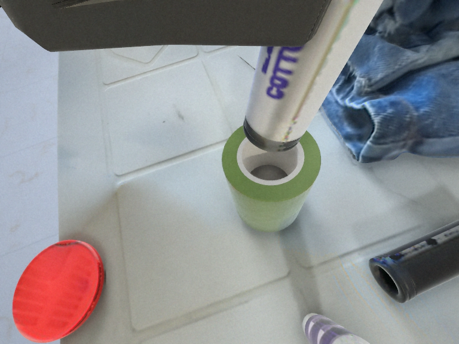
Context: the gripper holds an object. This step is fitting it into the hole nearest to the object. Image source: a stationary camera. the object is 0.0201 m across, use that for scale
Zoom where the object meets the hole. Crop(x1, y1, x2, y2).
crop(180, 10, 380, 210)
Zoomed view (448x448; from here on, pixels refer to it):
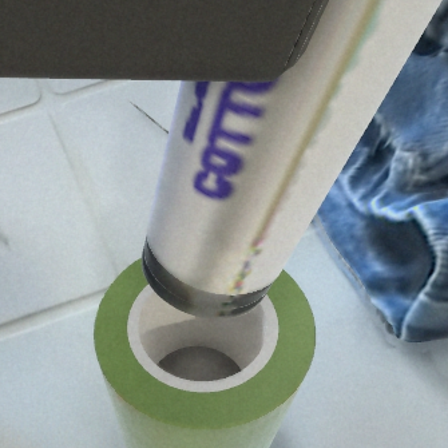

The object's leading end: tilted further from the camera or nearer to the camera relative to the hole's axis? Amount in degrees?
nearer, 6.9 deg

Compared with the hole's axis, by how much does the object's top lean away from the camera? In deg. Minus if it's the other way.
+6.9

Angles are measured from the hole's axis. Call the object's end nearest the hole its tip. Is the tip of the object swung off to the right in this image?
No.

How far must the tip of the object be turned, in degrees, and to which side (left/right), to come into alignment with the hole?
13.1 degrees, right

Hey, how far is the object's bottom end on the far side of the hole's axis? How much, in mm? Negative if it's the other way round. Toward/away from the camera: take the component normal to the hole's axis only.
0

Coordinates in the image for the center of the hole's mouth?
(201, 324)

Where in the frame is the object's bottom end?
(204, 268)

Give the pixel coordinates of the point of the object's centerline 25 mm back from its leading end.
(267, 112)

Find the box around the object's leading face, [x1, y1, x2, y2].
[140, 223, 267, 320]

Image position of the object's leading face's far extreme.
(205, 224)

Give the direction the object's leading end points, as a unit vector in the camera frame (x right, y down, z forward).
[-0.12, 0.53, 0.84]

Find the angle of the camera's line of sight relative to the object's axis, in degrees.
46.2 deg

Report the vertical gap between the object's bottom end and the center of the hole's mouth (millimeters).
16 mm

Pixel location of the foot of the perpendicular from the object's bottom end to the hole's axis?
(204, 269)

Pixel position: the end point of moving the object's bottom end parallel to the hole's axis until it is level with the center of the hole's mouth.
(201, 323)
